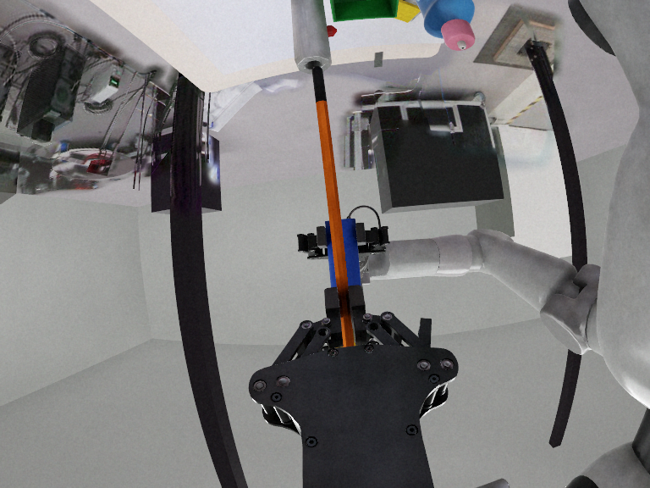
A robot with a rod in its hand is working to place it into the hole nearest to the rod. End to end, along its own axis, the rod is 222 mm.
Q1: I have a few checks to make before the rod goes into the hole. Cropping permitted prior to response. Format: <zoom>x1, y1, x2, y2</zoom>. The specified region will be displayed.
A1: <zoom>290, 10, 390, 110</zoom>
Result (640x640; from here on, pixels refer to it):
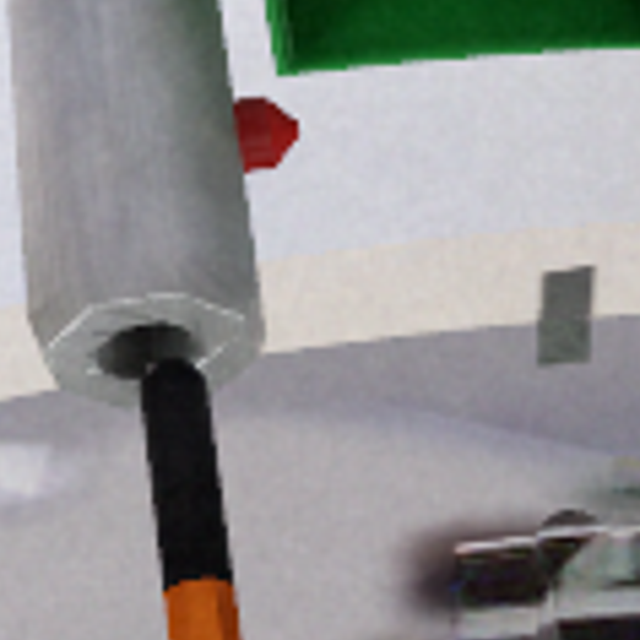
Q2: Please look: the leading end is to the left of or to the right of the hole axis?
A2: right
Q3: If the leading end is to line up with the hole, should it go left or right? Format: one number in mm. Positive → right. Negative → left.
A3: -2
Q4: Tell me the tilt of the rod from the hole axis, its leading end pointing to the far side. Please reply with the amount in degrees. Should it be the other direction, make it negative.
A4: -2
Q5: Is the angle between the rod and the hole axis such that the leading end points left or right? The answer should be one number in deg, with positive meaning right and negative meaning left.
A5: -1
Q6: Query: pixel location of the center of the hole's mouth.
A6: (151, 354)
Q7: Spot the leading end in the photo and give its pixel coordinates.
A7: (170, 366)
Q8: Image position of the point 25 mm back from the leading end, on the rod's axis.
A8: (196, 571)
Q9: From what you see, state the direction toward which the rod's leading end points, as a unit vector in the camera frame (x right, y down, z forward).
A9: [-0.11, -0.99, -0.05]
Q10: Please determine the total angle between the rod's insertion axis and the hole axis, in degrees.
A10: 2 degrees
